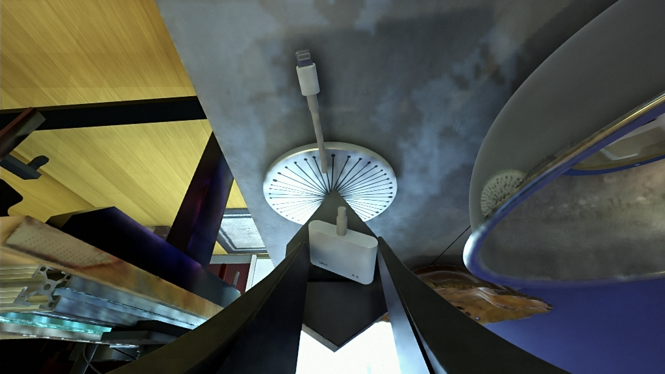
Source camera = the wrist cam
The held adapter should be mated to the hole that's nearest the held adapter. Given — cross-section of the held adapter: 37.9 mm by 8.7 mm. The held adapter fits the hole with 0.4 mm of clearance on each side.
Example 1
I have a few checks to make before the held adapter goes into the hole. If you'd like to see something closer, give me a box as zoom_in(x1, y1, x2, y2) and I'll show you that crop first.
zoom_in(270, 190, 400, 320)
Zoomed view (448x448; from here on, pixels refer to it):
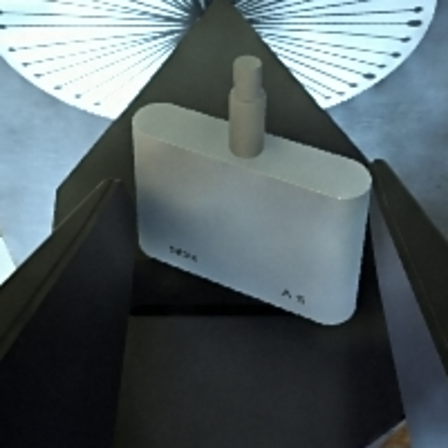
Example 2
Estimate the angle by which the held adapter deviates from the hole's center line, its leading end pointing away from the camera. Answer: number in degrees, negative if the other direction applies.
-22
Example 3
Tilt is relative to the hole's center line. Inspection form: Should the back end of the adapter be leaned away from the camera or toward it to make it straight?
The back end should be leaned 22° toward the camera.
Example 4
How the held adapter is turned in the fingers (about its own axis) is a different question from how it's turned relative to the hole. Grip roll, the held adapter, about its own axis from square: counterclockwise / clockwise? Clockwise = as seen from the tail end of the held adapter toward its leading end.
Clockwise
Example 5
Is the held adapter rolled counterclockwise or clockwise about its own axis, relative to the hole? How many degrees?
27° clockwise
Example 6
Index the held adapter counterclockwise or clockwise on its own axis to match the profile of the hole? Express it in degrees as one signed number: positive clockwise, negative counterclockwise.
-27
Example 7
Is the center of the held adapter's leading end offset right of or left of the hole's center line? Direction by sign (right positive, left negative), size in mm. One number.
1.7
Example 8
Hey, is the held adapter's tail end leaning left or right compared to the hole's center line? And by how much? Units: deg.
6° left
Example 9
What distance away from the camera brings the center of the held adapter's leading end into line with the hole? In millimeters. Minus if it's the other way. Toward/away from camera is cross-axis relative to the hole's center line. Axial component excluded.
-1.0
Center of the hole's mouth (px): [229, 287]
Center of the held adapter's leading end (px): [242, 269]
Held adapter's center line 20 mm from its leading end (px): [245, 177]
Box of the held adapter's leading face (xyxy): [140, 222, 353, 324]
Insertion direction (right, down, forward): [-0.04, 0.61, 0.79]
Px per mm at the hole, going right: 5.9
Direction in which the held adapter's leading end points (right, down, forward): [-0.01, 0.87, 0.49]
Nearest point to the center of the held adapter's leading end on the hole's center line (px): [231, 274]
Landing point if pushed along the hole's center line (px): [240, 283]
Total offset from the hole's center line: 2.0 mm
